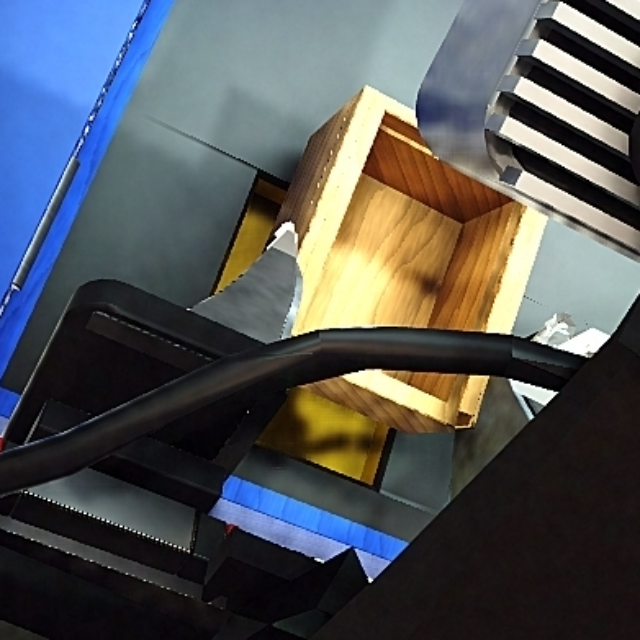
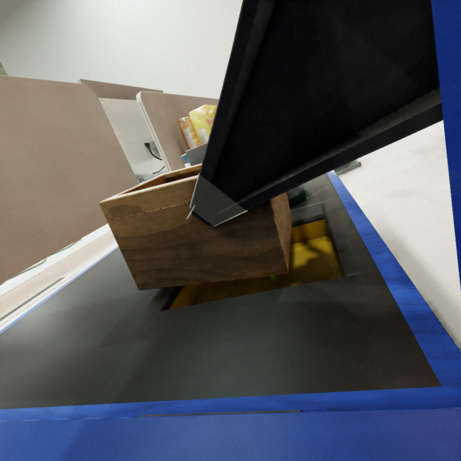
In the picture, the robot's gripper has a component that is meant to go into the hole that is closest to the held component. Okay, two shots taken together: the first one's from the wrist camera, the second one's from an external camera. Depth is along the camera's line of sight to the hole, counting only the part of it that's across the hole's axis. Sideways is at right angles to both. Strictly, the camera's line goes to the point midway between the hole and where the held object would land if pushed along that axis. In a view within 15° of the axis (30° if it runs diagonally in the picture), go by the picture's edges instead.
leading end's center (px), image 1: (357, 283)
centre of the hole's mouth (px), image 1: (317, 328)
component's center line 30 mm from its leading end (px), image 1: (413, 260)
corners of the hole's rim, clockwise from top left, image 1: (259, 170), (445, 259), (378, 490), (167, 408)
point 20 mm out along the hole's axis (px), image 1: (353, 309)
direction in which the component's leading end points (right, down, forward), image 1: [-0.36, 0.16, 0.92]
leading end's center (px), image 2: (223, 251)
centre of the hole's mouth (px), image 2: (253, 255)
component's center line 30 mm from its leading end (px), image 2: (201, 179)
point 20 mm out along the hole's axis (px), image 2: (234, 207)
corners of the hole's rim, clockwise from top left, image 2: (205, 245), (325, 213), (344, 275), (160, 310)
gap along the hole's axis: 0.26 cm
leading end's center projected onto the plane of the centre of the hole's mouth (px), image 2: (226, 256)
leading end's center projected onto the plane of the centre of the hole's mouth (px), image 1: (353, 286)

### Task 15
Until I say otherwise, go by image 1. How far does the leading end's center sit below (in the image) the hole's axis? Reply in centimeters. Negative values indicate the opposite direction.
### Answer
-0.42

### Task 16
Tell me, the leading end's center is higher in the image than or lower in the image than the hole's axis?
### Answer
higher

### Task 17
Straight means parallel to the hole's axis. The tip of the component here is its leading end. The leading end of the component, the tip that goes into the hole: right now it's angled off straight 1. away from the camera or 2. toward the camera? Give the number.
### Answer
1

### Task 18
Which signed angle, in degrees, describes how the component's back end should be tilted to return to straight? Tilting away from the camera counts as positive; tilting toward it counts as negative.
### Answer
+4°

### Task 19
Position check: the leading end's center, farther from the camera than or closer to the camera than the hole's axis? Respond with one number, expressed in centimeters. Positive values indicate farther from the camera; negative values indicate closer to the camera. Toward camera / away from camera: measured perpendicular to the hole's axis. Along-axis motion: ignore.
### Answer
1.28
